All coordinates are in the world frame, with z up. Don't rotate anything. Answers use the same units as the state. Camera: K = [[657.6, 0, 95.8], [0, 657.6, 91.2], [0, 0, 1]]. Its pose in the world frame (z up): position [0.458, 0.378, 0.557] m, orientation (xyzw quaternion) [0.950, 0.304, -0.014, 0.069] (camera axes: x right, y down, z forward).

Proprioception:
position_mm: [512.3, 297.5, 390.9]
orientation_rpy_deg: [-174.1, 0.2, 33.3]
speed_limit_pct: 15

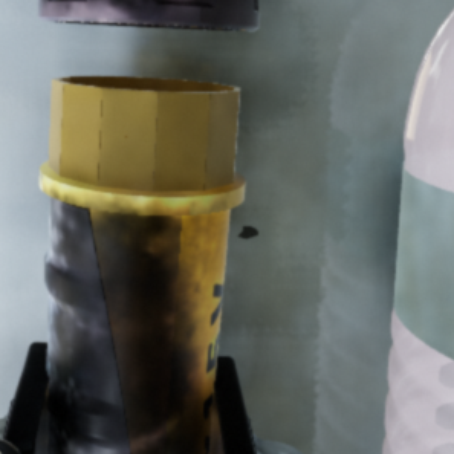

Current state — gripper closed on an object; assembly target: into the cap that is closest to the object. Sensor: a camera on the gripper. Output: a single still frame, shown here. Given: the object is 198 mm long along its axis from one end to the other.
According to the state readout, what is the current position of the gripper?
[512.3, 297.5, 390.9]
